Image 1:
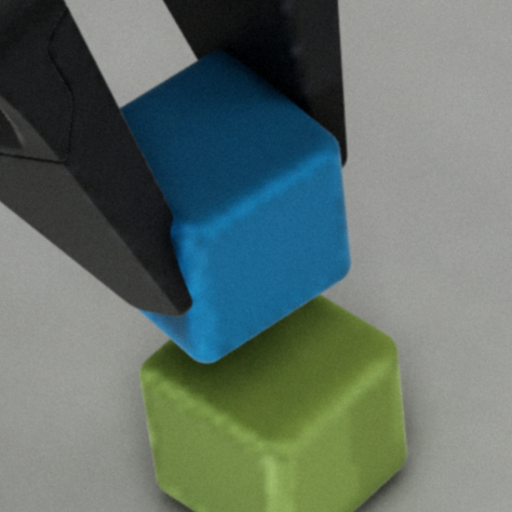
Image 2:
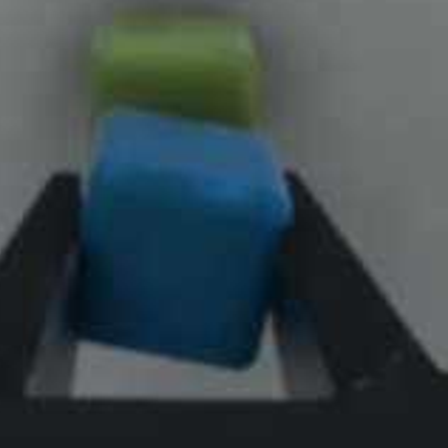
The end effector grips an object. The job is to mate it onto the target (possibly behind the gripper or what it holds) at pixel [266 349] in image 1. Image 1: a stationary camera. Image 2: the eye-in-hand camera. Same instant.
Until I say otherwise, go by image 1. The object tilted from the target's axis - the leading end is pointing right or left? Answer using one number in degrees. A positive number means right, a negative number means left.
0

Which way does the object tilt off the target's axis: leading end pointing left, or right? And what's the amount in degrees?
0°

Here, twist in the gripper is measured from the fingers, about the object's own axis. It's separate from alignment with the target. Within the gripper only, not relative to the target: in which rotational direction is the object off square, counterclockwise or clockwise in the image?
Clockwise

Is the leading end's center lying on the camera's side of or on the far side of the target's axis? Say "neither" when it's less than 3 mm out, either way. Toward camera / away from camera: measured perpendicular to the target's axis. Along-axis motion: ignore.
far side

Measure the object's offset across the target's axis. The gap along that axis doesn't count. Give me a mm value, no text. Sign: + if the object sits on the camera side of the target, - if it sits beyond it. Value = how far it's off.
-5

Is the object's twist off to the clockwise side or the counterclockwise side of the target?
clockwise

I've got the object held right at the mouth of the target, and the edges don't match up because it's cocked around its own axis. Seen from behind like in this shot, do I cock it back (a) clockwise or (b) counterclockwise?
b
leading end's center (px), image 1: (223, 275)
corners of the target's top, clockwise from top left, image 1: (134, 363), (261, 253), (398, 336), (271, 449)
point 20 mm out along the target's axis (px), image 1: (253, 247)
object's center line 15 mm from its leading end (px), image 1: (212, 196)
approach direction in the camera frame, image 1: [0.09, 0.65, 0.76]
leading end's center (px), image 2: (172, 195)
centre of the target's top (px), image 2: (171, 131)
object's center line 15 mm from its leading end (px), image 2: (174, 237)
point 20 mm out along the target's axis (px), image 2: (173, 178)
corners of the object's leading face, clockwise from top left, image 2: (103, 101), (274, 133), (239, 286), (75, 254)
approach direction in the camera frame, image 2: [0.07, -0.24, 0.97]
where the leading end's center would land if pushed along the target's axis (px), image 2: (171, 169)
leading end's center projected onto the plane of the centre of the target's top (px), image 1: (230, 329)
